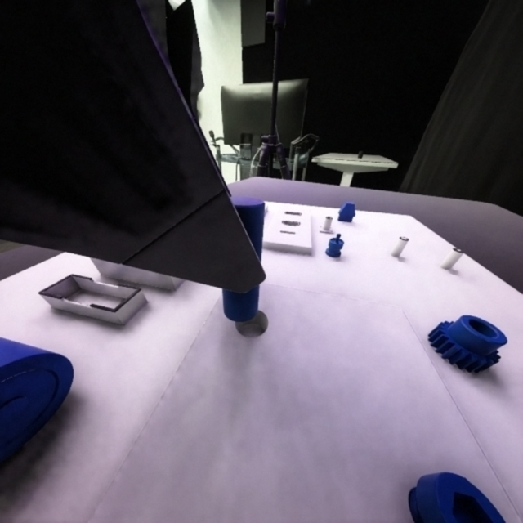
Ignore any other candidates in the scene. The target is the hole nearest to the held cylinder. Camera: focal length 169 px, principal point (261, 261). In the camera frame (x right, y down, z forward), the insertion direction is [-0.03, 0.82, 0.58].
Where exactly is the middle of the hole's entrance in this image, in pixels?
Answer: (251, 321)

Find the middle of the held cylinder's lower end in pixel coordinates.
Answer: (241, 309)

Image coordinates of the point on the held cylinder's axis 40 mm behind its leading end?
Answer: (241, 227)

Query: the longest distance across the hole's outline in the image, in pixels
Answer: 33 px

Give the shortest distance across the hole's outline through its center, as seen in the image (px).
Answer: 29 px

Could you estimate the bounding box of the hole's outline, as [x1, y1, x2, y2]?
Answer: [235, 308, 268, 337]

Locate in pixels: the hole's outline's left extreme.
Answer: (235, 322)

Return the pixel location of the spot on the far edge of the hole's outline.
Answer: (251, 308)

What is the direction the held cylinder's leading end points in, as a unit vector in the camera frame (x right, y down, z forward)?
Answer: [-0.06, 0.87, 0.49]

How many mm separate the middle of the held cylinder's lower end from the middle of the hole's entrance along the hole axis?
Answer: 11 mm

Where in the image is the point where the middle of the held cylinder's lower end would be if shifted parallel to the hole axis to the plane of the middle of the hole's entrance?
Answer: (241, 322)

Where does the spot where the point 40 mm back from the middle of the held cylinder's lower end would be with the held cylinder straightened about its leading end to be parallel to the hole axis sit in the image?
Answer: (236, 231)

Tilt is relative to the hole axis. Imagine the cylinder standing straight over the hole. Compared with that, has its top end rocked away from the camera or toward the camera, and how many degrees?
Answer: Away from the camera, 5 degrees.

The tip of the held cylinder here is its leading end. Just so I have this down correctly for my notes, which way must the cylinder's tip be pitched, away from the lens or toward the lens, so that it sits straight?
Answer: Away

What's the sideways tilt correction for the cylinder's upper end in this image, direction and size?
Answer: Left, 2°

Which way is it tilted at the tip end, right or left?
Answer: left
